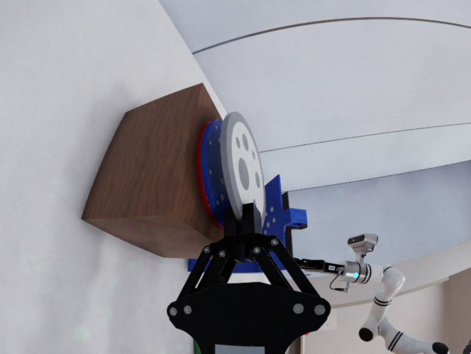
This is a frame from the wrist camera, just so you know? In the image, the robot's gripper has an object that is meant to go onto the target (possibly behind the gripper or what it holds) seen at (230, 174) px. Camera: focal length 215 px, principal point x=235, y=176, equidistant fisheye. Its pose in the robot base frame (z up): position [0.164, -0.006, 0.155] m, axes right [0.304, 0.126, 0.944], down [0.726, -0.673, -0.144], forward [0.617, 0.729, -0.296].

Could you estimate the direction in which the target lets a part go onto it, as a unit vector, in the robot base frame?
[0.00, 0.00, -1.00]
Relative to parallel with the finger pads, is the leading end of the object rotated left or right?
left
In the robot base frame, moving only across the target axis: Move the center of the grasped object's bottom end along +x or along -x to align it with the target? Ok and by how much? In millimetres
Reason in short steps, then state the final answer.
Move toward the bottom of the picture ≈ -0.3 mm, along [0.77, -0.63, 0.00]
Move to the far side ≈ 11.3 mm, along [0.63, 0.77, 0.00]
x: -0.3 × 0.77 + 11.3 × 0.63 = 6.9 mm
=> 6.9 mm +x
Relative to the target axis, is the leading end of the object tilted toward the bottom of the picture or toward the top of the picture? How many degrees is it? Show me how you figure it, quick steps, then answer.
Leading end at x=245, y=172
10 mm back along its center line: x=258, y=170
If it were straight, that would be at x=258, y=170
The difference has a component of 0.3 px toward the top of the picture
At about 1.35 px/mm, that's 0.3 / 1.35 = 0.2 mm
Its rear end leans asin(0.2 / 10) = 1° that way, so its leading end points toward the bottom of the picture
=> 1° down
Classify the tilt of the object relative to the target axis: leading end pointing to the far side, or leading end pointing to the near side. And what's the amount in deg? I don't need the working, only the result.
1° to the far side
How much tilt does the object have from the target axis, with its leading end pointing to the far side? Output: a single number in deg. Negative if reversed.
1
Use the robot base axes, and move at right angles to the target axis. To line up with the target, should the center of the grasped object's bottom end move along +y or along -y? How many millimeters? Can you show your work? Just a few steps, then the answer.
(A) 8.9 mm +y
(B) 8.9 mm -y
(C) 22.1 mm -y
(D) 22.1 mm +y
Move toward the bottom of the picture ≈ -0.3 mm, along [0.77, -0.63, 0.00]
Move to the far side ≈ 11.3 mm, along [0.63, 0.77, 0.00]
y: -0.3 × -0.63 + 11.3 × 0.77 = 8.9 mm
=> A
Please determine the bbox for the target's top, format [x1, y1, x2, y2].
[206, 120, 246, 230]
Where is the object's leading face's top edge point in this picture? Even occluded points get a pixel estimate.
x=234, y=114
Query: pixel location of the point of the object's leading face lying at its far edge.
x=258, y=170
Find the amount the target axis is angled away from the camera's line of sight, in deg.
72
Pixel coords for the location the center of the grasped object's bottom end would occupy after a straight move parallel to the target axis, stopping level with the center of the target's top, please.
x=226, y=175
